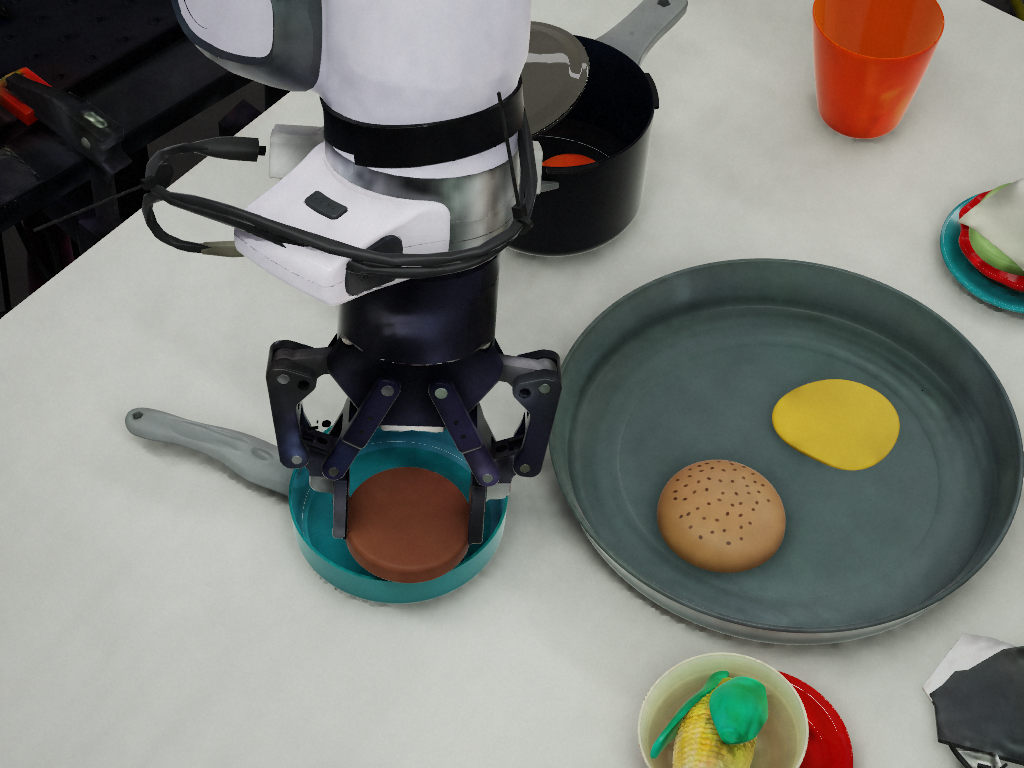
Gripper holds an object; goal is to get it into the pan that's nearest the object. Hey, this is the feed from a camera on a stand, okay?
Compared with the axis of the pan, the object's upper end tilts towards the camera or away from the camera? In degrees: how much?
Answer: 0°

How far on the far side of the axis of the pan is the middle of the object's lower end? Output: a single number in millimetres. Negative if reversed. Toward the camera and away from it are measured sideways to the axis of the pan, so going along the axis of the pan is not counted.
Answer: -32.1

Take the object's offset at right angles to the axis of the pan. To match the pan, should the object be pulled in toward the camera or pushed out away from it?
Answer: Pushed out

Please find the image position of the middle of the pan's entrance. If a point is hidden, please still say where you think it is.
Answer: (398, 491)

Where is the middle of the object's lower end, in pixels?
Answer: (408, 532)

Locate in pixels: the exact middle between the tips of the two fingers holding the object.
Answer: (407, 538)

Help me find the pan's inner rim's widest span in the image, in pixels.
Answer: 214 px

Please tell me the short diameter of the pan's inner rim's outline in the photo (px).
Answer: 170 px

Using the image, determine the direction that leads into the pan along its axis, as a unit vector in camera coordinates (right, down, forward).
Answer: [-0.02, 0.64, 0.77]

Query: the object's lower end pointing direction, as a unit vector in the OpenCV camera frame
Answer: [-0.05, 0.64, 0.77]

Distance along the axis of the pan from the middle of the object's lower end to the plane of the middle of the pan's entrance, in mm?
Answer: 8.1 mm

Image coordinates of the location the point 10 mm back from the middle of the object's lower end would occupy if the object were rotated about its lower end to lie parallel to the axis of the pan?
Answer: (408, 520)

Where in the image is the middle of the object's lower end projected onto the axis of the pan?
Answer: (398, 481)
